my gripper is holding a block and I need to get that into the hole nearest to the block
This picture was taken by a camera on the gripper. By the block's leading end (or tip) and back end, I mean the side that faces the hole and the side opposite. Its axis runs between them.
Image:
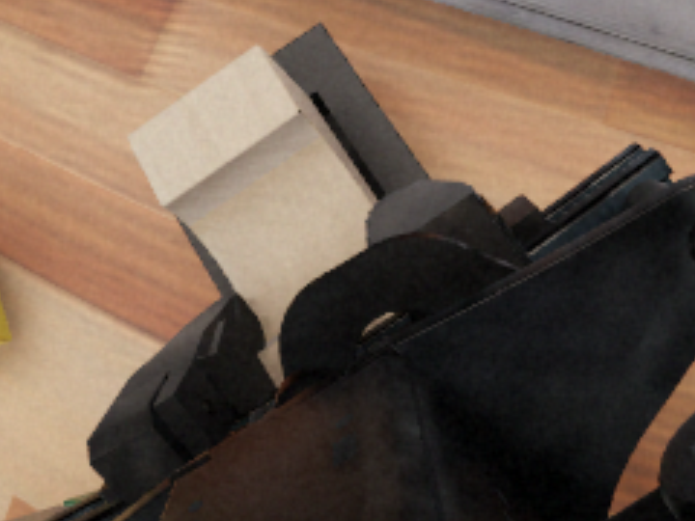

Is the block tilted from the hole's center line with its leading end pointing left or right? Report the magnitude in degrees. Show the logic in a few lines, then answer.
Leading end at (326, 257)
20 mm back along its center line: (292, 242)
If it were straight, that would be at (302, 248)
The difference has a component of 10.4 px left
At about 5.78 px/mm, that's 10.4 / 5.78 = 1.8 mm
Its back end leans asin(1.8 / 20) = 5° that way, so its leading end points right
Answer: 5° right
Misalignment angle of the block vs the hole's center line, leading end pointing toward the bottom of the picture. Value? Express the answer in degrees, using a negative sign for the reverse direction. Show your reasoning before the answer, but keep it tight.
Leading end at (326, 257)
20 mm back along its center line: (292, 242)
If it were straight, that would be at (302, 248)
The difference has a component of 5.5 px toward the top of the picture
At about 5.84 px/mm, that's 5.5 / 5.84 = 0.9 mm
Its back end leans asin(0.9 / 20) = 3° that way, so its leading end points toward the bottom of the picture
Answer: 3
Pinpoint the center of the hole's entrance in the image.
(333, 261)
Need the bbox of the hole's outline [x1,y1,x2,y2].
[188, 90, 495, 439]
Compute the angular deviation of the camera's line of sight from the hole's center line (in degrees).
12
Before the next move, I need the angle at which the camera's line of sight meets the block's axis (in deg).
18
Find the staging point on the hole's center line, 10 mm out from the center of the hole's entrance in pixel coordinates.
(323, 257)
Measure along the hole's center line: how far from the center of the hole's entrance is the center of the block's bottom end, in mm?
Can't tell exactly from nearly end-on: probably 0 to 15 mm. A side view would help.
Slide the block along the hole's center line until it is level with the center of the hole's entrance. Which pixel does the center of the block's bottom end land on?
(332, 260)
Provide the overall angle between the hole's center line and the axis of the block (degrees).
6
